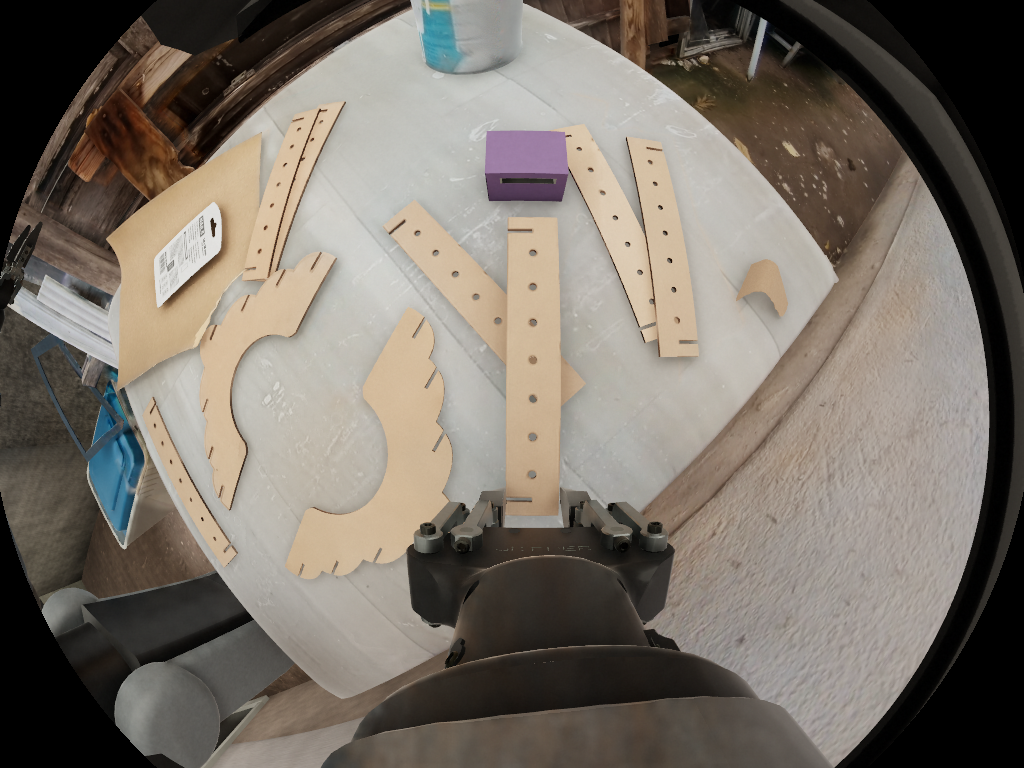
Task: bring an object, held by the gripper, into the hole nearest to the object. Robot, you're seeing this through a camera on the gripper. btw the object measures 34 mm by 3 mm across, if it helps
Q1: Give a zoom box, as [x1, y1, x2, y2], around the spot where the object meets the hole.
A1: [400, 90, 720, 410]
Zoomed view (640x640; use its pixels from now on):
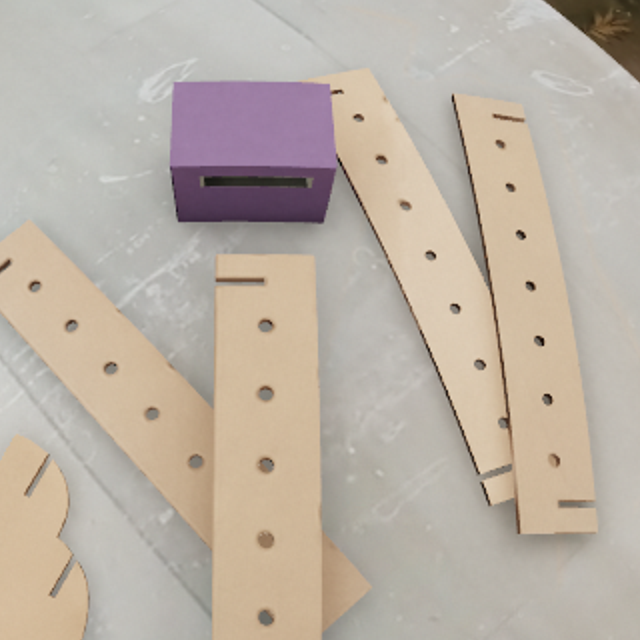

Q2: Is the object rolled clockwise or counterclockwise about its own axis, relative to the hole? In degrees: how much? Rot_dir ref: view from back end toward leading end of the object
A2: Counterclockwise, 1 degree

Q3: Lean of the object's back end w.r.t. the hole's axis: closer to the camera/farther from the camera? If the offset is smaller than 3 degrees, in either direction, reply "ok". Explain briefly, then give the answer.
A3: If it were straight, the object would be seen about 62° from end-on
It's seen about 61° from end-on
Its back end leans 62 - 61 = 1° closer to the camera, so its leading end points farther from the camera
So: ok

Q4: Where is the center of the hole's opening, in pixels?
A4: [256, 181]

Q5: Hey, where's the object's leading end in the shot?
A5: [264, 256]

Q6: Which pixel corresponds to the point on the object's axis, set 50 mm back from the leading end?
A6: [266, 391]

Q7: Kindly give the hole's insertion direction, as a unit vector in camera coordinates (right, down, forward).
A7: [0.00, -1.00, 0.03]

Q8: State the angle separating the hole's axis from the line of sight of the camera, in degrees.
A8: 56 degrees

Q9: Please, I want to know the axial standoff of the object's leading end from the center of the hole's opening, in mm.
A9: 32.3 mm

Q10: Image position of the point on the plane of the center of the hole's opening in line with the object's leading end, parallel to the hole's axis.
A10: [263, 180]

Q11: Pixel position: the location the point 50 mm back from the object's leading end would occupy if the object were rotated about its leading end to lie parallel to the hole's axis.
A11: [267, 391]
